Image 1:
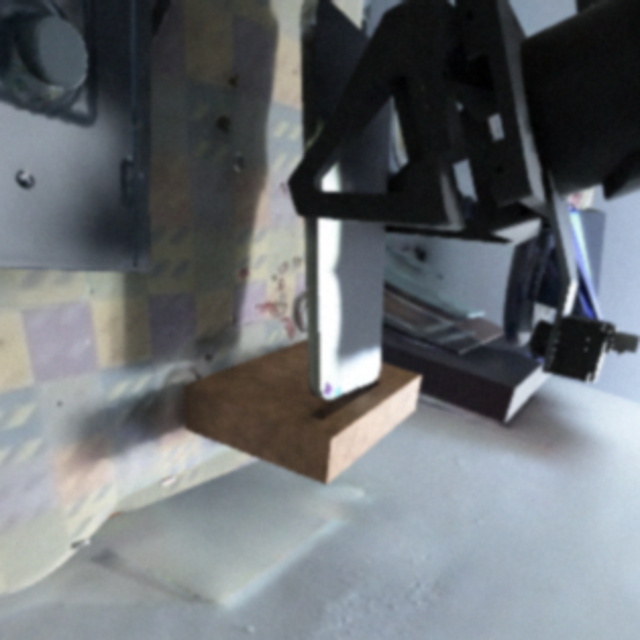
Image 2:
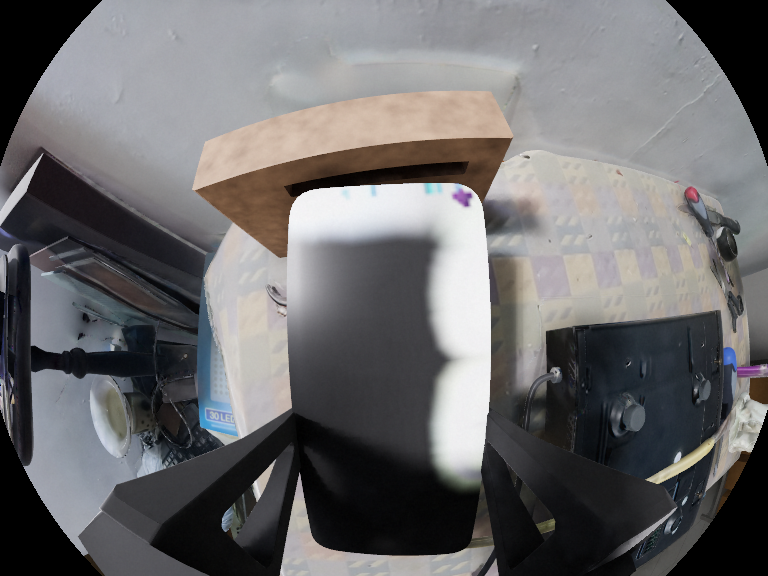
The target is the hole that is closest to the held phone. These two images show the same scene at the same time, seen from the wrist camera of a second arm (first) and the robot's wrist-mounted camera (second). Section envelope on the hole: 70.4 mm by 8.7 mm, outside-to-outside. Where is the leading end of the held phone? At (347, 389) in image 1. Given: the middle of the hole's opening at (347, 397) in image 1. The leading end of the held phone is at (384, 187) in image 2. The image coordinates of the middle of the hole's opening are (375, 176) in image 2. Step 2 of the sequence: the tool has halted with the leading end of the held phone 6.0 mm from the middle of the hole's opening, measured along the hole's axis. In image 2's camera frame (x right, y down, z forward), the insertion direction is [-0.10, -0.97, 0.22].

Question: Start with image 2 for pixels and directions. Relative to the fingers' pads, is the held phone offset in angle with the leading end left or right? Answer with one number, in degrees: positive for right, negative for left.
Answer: -1

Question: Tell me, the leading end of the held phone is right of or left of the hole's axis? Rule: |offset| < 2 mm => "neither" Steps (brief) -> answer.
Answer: Leading end at (384, 187), hole at (375, 176)
Gap along the axis ≈ 6.0 mm
Pushed straight in, it lands at (382, 174)
Its miss has a component of 7.1 px right
Scale that way ≈ 2.67 px/mm
Offset = 7.1 / 2.67 = 2.7 mm
Answer: Right

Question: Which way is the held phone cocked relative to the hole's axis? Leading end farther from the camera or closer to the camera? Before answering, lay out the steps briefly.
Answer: If it were straight, the held phone would be seen about 57° from end-on
It's seen about 66° from end-on
Its rear end leans 66 - 57 = 9° farther from the camera, so its leading end points closer to the camera
Answer: Closer

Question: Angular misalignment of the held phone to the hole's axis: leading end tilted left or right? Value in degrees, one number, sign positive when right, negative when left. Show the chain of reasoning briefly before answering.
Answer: Leading end at (384, 187)
50 mm back along its center line: (387, 327)
If it were straight, that would be at (401, 326)
The difference has a component of 14.2 px left
At about 3.08 px/mm, that's 14.2 / 3.08 = 4.6 mm
Its rear end leans asin(4.6 / 50) = 5° that way, so its leading end points right
Answer: 5

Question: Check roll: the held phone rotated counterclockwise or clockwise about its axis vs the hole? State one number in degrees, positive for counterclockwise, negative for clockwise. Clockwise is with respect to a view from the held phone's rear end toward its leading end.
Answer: 0

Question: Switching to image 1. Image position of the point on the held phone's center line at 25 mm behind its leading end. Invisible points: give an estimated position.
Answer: (347, 343)

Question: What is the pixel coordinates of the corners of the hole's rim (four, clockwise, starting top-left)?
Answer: (307, 415), (368, 378), (381, 382), (322, 420)

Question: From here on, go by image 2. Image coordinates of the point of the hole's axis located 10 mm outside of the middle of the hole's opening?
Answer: (378, 198)

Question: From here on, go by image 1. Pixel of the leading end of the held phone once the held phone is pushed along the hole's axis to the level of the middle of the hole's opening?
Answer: (346, 399)
